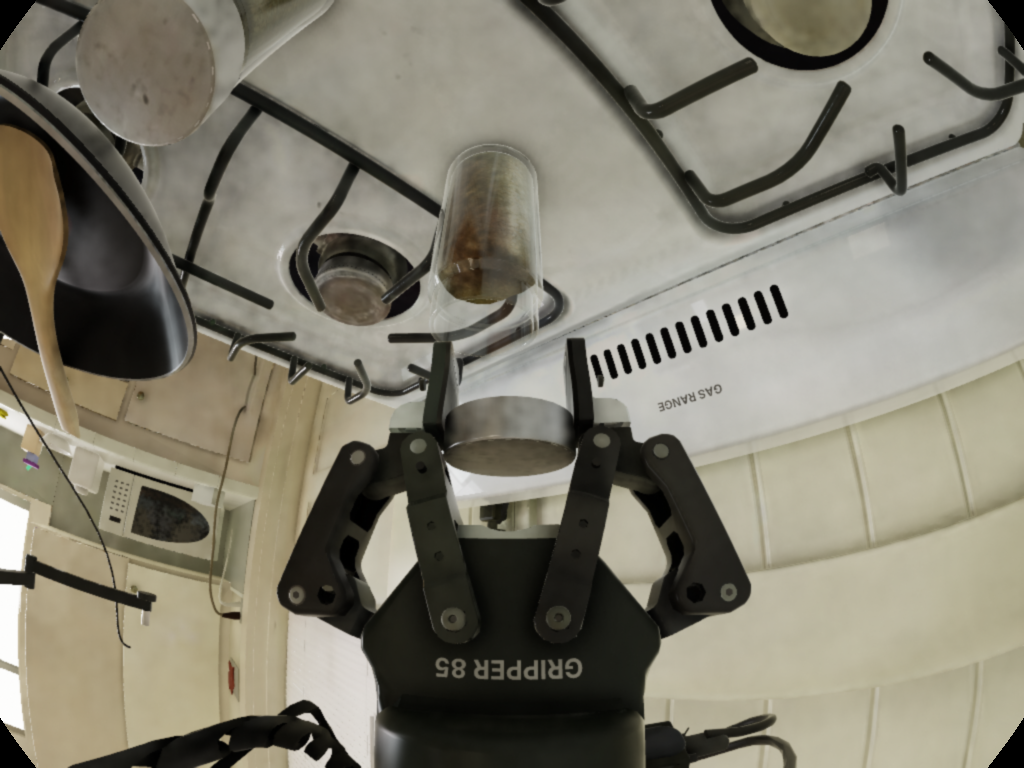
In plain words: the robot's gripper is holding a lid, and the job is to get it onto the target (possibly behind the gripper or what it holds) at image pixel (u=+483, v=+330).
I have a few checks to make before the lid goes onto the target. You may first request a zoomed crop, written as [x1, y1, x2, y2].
[360, 200, 620, 460]
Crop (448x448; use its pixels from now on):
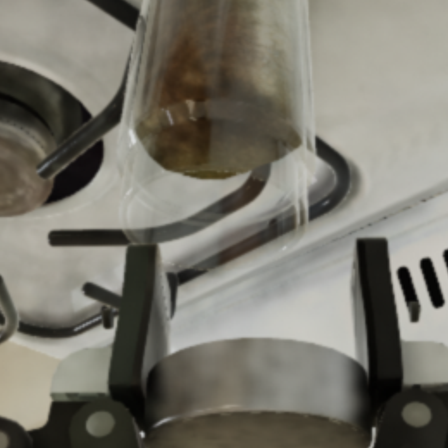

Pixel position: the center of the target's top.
(212, 224)

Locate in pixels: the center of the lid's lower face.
(257, 383)

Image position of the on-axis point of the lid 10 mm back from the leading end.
(257, 430)

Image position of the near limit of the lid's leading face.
(262, 335)

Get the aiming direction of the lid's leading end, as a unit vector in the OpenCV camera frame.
[0.00, -0.89, 0.46]

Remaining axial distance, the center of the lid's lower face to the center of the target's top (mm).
29.5 mm

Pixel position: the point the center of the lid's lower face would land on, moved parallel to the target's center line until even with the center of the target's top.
(258, 257)

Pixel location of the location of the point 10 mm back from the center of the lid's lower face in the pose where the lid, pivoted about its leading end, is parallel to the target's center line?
(257, 430)

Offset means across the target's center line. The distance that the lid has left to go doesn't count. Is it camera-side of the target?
No.

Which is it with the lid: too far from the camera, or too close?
Too far from the camera, 12.9 mm.

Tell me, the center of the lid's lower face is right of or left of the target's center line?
right

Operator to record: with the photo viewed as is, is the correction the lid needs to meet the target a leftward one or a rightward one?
Leftward

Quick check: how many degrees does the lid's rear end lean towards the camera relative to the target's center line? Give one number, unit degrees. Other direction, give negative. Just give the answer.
1

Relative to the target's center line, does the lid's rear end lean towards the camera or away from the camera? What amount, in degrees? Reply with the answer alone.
towards, 1°
